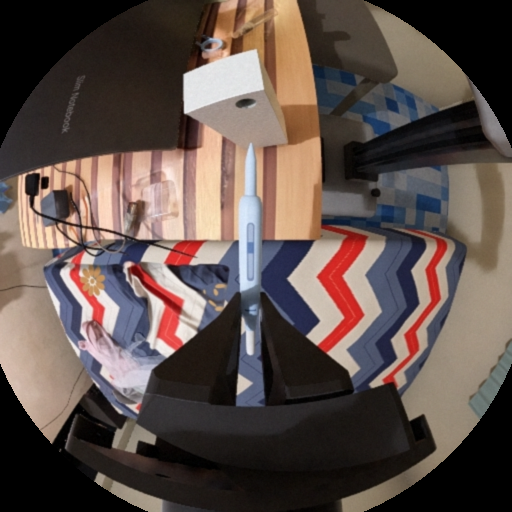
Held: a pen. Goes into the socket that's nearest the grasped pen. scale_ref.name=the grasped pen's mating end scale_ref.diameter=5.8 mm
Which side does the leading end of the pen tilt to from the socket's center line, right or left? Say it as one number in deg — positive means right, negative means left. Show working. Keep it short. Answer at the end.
Leading end at (251, 143)
50 mm back along its center line: (250, 239)
If it were straight, that would be at (262, 240)
The difference has a component of 12.1 px left
At about 1.93 px/mm, that's 12.1 / 1.93 = 6.3 mm
Its tail end leans asin(6.3 / 50) = 7° that way, so its leading end points right
Final answer: 7

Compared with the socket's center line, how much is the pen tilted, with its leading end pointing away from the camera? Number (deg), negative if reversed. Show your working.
If it were straight, the pen would be seen about 72° from end-on
It's seen about 76° from end-on
Its tail end leans 76 - 72 = 4° farther from the camera, so its leading end points closer to the camera
Final answer: -4
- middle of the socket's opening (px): (246, 103)
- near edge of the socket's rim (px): (245, 98)
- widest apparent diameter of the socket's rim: 22 px
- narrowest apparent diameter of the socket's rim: 10 px
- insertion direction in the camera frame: [-0.11, -0.96, -0.27]
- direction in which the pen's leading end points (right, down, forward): [0.01, -0.94, -0.34]

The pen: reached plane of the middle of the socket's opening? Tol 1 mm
no
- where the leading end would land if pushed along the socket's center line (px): (246, 103)
